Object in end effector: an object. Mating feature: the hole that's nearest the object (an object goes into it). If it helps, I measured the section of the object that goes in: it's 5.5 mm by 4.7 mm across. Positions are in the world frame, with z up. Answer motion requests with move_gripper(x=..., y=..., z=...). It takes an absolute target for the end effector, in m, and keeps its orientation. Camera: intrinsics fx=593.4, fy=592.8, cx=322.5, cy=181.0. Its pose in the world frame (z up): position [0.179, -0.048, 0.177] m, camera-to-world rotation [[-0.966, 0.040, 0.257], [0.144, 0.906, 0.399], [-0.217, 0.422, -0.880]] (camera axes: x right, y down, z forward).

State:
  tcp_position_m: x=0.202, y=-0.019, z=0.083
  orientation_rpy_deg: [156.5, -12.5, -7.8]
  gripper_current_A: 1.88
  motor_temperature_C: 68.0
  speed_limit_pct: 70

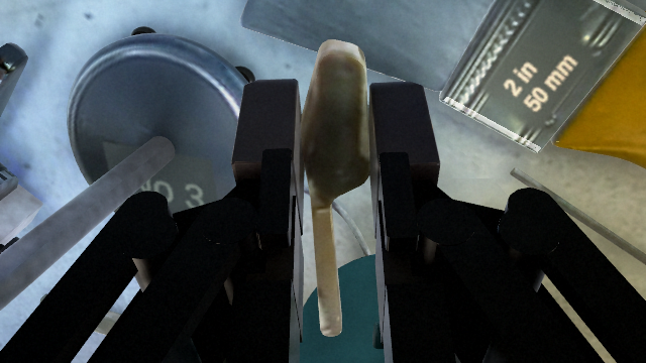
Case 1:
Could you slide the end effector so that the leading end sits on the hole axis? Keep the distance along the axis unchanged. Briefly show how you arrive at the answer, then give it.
Now at x=0.202, y=-0.019, z=0.083
Move by x=-0.007, y=-0.005, z=-0.010
x: 0.202 - 0.007 = 0.195
y: -0.019 - 0.005 = -0.024
z: 0.083 - 0.010 = 0.073
So: move_gripper(x=0.195, y=-0.024, z=0.073)

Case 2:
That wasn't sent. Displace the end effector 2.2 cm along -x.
move_gripper(x=0.180, y=-0.019, z=0.083)
